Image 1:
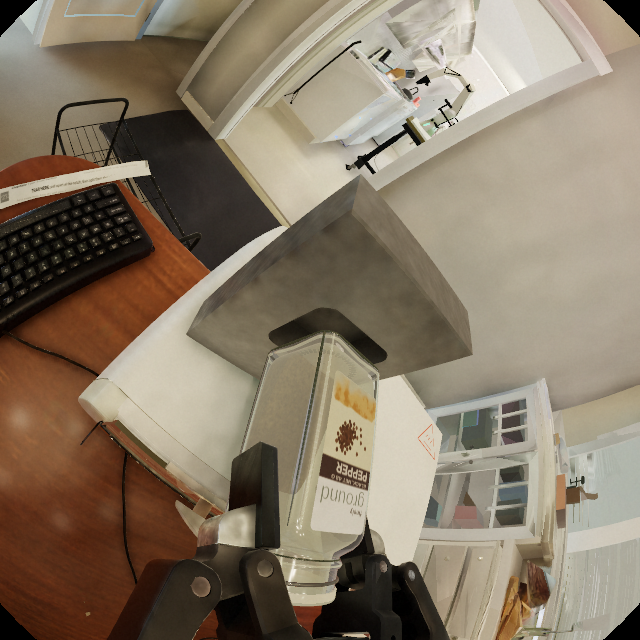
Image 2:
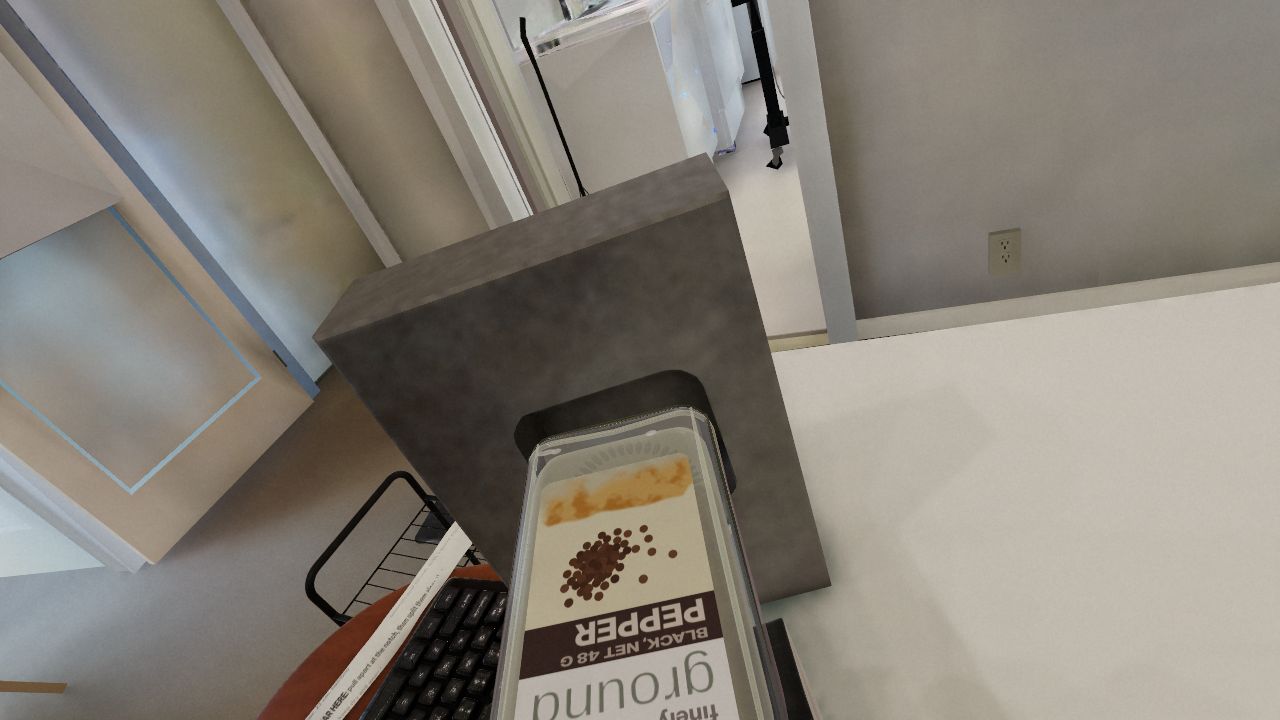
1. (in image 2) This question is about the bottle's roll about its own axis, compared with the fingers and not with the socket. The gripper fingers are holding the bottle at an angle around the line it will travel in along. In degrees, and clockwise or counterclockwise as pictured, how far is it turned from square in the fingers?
7 degrees, clockwise
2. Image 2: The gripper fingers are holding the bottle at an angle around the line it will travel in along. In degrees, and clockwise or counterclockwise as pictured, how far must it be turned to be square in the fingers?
7 degrees, counterclockwise
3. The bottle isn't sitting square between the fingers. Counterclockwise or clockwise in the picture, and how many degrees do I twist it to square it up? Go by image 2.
Counterclockwise, 7°
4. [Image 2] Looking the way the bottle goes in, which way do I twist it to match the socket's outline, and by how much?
Counterclockwise, 5°
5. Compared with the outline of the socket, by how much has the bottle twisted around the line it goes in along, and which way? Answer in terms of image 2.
Clockwise, 5°.
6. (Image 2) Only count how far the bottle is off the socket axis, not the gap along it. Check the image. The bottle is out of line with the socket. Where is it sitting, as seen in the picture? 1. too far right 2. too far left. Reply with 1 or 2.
1
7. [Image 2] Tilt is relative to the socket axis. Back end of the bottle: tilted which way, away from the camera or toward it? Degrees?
Toward the camera, 3°
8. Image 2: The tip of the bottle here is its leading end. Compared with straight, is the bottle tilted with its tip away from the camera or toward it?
It's tilted with its tip away from the camera.
